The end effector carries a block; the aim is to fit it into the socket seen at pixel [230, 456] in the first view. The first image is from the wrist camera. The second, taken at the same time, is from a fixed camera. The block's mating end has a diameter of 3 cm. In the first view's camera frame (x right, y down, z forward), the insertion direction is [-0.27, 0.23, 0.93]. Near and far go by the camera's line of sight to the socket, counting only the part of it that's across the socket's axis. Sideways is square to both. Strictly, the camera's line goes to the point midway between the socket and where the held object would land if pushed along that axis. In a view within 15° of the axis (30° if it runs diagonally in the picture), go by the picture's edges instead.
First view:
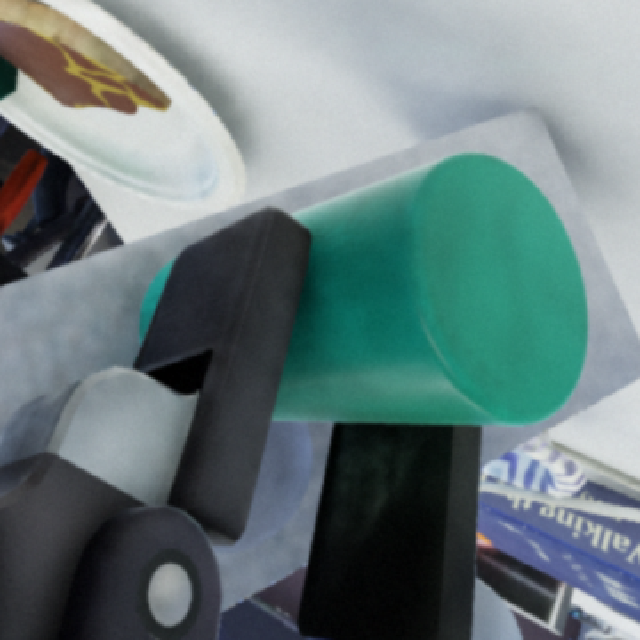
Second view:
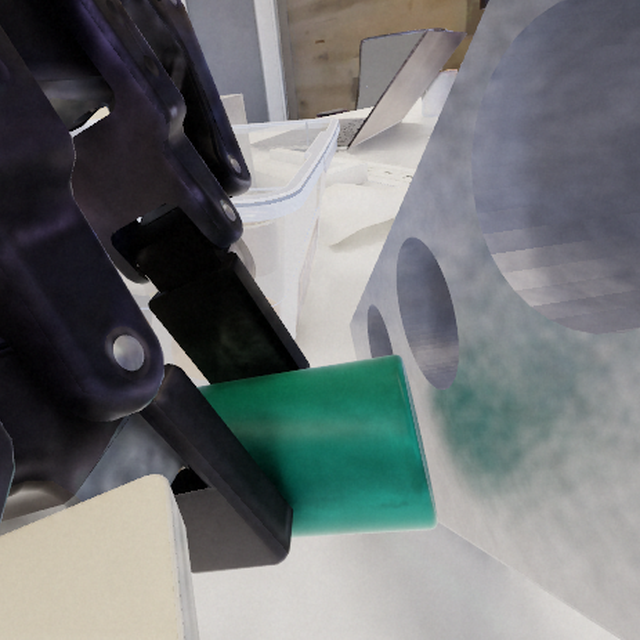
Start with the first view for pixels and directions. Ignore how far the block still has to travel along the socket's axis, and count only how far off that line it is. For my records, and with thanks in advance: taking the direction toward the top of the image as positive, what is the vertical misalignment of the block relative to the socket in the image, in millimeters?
+20 mm

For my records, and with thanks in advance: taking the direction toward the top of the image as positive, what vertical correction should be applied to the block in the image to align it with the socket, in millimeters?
-20 mm

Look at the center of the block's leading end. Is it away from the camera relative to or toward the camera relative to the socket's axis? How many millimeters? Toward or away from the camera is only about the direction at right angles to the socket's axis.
toward, 10 mm

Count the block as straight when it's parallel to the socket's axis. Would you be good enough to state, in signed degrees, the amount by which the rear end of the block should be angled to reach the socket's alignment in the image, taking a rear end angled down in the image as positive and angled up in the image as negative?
+7.1°

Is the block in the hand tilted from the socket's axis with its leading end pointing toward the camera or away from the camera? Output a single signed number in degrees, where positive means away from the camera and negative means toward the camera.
-15.4
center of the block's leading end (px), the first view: (211, 331)
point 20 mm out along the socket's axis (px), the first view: (269, 475)
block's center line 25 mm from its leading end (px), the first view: (301, 316)
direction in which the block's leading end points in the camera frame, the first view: [-0.54, 0.26, 0.80]
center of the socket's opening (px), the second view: (421, 311)
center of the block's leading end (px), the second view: (418, 432)
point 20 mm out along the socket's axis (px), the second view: (328, 325)
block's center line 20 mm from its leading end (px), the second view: (318, 444)
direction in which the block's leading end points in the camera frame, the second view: [0.95, -0.22, -0.21]
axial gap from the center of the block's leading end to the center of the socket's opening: 6 mm
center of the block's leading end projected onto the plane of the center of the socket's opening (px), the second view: (451, 427)
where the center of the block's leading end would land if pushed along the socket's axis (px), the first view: (202, 332)
